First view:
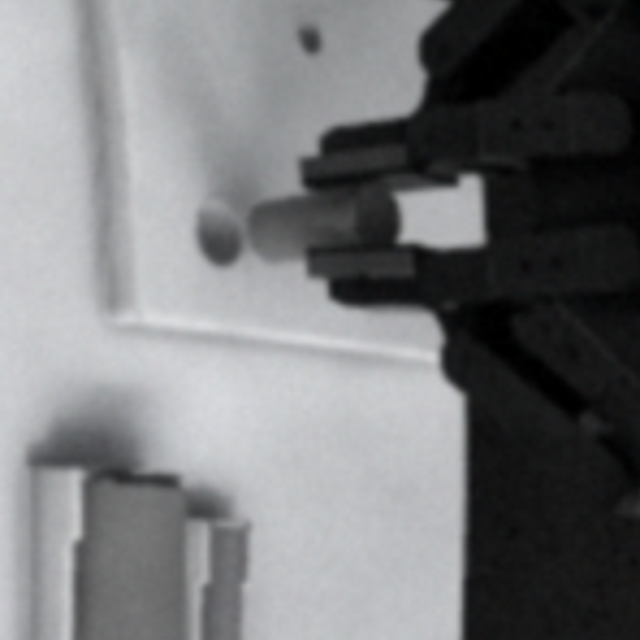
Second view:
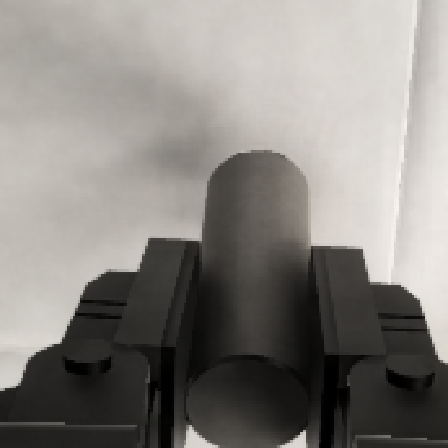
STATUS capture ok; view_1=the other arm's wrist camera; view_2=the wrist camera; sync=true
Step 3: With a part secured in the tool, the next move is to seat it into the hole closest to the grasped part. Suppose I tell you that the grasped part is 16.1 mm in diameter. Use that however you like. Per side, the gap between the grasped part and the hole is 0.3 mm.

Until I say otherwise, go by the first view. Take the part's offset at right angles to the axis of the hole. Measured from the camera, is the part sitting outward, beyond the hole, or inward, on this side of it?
Outward
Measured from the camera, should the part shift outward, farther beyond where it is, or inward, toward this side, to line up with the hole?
Inward
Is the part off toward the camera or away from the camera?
away from the camera
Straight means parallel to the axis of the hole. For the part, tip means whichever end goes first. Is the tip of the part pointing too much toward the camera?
No
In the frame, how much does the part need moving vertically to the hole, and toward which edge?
0.9 mm, toward the top edge
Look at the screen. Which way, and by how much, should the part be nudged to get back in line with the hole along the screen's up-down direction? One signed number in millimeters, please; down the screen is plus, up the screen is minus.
-0.9 mm
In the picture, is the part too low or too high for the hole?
It's too low in the picture.
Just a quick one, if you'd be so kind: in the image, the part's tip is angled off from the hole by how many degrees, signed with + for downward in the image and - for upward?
+2°
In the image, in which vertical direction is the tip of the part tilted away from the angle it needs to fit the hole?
Down
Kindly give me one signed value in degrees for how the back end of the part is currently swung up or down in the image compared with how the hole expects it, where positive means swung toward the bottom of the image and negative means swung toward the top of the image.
-2°
